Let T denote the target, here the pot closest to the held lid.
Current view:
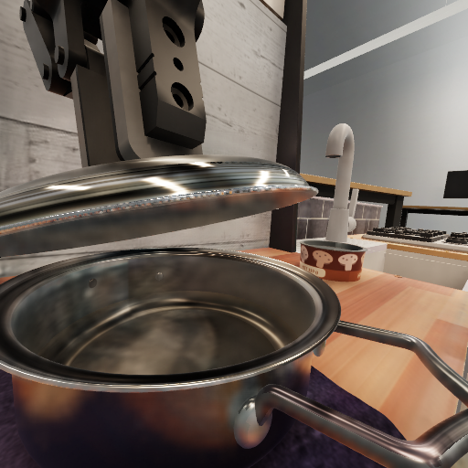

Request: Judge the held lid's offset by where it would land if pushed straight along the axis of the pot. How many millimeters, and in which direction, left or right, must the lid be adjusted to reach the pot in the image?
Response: 6.1 mm, right

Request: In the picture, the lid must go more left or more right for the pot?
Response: More right

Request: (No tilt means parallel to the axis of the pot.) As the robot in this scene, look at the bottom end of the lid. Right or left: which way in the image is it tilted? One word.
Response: right

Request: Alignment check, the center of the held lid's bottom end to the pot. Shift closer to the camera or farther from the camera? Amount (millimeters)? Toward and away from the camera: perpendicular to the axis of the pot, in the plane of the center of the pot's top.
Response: Farther, 3.7 mm

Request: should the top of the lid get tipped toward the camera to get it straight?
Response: yes
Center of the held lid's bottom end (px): (167, 227)
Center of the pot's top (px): (185, 279)
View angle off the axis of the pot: 71°
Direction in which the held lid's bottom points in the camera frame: [0.19, 0.98, 0.02]
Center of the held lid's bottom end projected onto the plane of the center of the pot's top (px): (166, 283)
